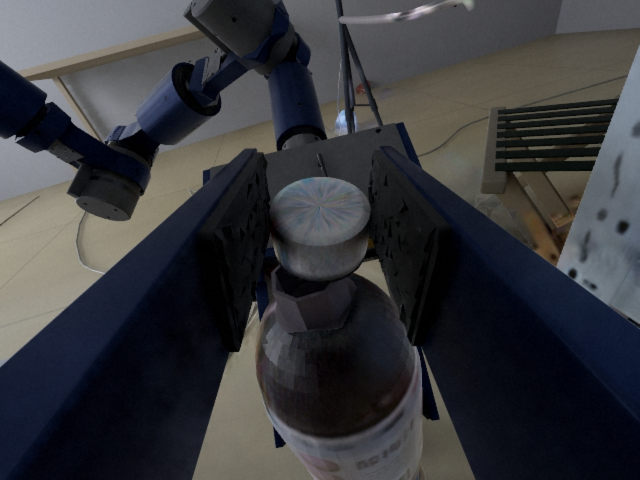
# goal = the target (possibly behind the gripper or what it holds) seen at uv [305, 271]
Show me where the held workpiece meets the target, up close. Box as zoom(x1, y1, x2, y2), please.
zoom(210, 150, 390, 330)
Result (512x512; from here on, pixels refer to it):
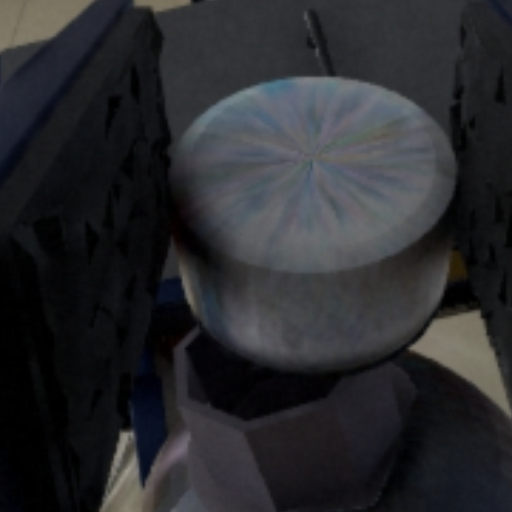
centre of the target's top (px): (272, 345)
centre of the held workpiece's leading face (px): (314, 269)
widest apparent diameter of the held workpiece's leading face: 261 px
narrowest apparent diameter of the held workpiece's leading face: 200 px
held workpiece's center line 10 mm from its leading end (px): (312, 212)
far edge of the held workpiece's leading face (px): (289, 181)
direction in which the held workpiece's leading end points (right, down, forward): [0.03, 0.66, 0.75]
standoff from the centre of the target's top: 5.1 mm
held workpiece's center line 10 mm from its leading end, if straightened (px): (295, 202)
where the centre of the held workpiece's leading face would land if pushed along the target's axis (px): (323, 301)
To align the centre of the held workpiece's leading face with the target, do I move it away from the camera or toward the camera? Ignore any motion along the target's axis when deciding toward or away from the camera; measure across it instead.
toward
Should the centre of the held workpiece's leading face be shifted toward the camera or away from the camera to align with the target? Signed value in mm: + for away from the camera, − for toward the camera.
-5.3
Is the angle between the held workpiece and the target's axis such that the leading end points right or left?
left
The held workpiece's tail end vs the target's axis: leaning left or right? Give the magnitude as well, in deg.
8° right
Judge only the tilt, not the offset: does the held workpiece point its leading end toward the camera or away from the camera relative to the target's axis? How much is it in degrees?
15° away
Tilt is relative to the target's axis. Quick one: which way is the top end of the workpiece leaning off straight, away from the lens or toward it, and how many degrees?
Toward the lens, 15°
